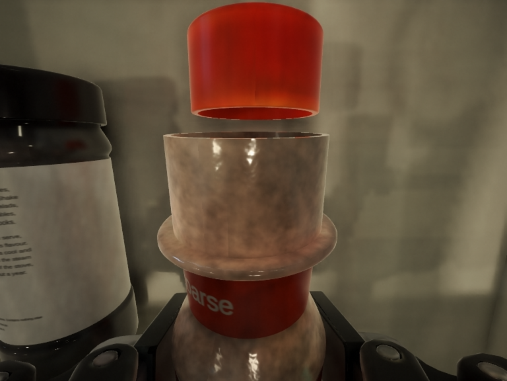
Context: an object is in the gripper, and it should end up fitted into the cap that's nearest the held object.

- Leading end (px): [247, 133]
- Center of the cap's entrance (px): [254, 114]
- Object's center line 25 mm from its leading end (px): [248, 229]
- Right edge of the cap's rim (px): [311, 115]
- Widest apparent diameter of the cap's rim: 116 px
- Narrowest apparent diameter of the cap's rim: 12 px
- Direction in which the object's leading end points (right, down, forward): [0.00, -0.96, -0.27]
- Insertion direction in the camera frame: [0.00, -0.98, -0.21]
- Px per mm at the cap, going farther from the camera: 0.3
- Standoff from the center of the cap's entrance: 7 mm
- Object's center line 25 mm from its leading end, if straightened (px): [247, 232]
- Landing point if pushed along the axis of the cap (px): [247, 102]
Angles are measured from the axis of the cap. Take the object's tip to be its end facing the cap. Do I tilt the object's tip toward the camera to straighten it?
No.
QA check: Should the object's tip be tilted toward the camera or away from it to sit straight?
The tip should be tilted 4° away from the camera.
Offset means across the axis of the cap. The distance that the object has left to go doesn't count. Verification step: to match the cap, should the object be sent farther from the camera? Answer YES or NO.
YES
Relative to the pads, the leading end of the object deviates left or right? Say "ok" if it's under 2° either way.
ok
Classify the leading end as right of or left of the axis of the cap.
Left
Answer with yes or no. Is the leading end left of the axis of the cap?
Yes
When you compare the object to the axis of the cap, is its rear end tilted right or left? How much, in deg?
0°
